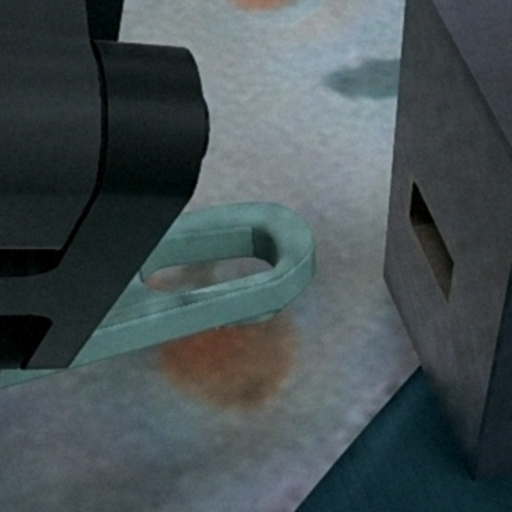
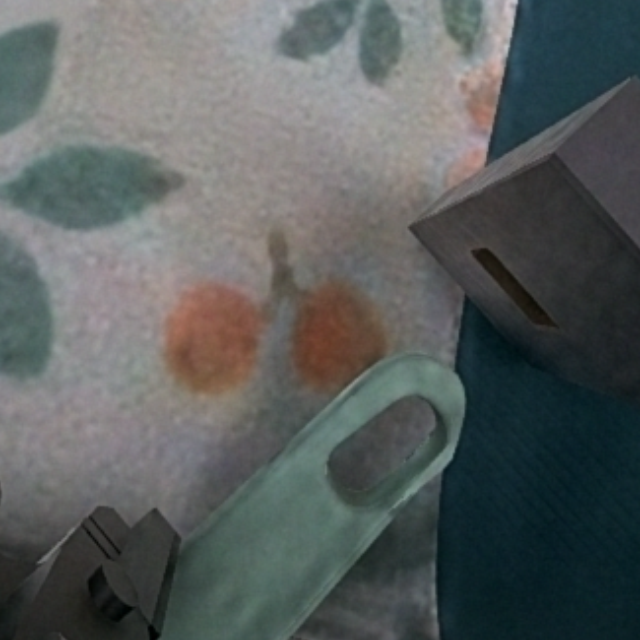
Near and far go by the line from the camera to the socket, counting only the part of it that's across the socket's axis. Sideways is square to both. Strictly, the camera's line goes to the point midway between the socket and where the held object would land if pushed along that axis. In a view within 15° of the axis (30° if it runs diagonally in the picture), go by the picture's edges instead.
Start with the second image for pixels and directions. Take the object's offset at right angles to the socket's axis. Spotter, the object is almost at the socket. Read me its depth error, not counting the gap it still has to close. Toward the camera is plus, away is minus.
+4.5 mm
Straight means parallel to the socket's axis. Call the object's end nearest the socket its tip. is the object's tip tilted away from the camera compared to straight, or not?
no
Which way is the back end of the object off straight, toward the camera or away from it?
Away from the camera, by 1.5°.
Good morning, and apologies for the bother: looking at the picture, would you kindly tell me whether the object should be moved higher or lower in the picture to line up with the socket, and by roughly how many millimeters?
Higher, by 2.0 mm
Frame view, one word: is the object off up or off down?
down
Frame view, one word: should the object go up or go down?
up
